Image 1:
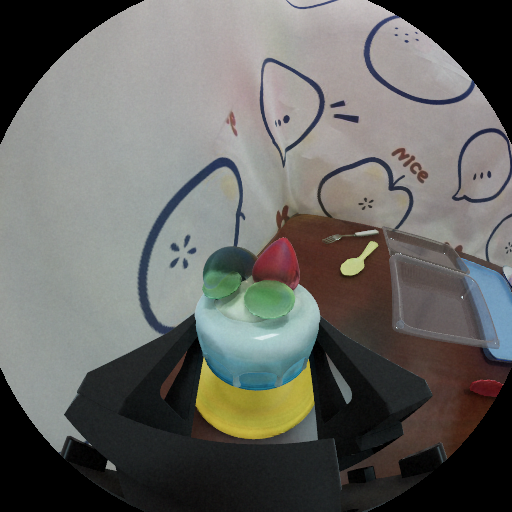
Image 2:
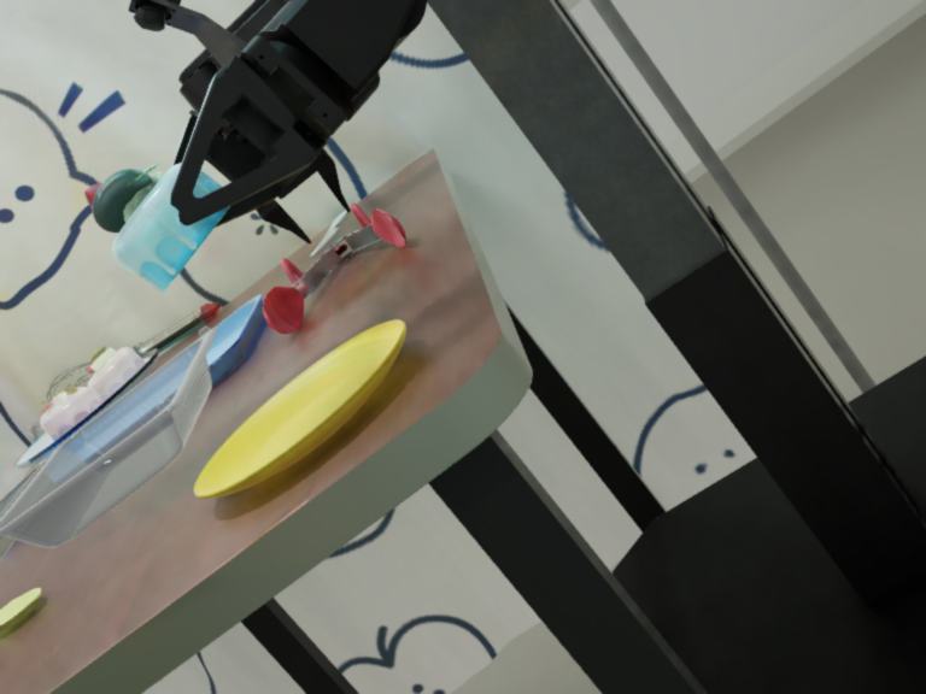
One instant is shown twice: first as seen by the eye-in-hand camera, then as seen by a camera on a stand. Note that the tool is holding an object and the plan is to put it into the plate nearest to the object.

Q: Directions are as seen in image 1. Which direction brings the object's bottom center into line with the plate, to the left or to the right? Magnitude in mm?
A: left, 6.8 mm
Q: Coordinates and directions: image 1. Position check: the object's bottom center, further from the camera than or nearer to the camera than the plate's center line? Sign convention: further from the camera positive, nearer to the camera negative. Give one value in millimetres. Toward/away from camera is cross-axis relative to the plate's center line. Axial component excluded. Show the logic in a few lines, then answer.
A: Image 1: bottom at [256, 344], plate at [253, 374]
Image 2: bottom at [198, 245], plate at [299, 404]
Let g be the gap along the axis, d the offset away from image 1's camera, and s the offset to the right in image 1
s ≈ 6.8 mm
In image 1 it looks 17.9 mm out along the axis: 0.35 g + 0.94 d - 0.04 s = 17.9
In image 2 it looks 103.2 mm out along the axis: 0.98 g - 0.08 d + 0.17 s = 103.2
Solving: g = 102.6 mm, d = -18.9 mm
Answer: -18.9
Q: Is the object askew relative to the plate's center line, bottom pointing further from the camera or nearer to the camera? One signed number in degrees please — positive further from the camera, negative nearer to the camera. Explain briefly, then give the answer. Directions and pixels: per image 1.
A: If it were straight, the object would be seen about 29° from end-on
It's seen about 41° from end-on
Its top leans 41 - 29 = 12° further from the camera, so its bottom points nearer to the camera
Answer: -12
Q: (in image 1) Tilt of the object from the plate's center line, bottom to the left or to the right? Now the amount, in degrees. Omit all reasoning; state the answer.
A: left, 7 degrees
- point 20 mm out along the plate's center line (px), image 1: [252, 367]
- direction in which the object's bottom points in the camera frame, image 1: [-0.01, 0.92, 0.38]
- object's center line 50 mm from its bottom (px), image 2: [123, 189]
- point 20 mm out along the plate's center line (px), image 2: [276, 377]
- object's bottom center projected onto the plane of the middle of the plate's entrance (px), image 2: [315, 385]
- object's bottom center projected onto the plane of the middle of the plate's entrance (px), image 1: [263, 388]
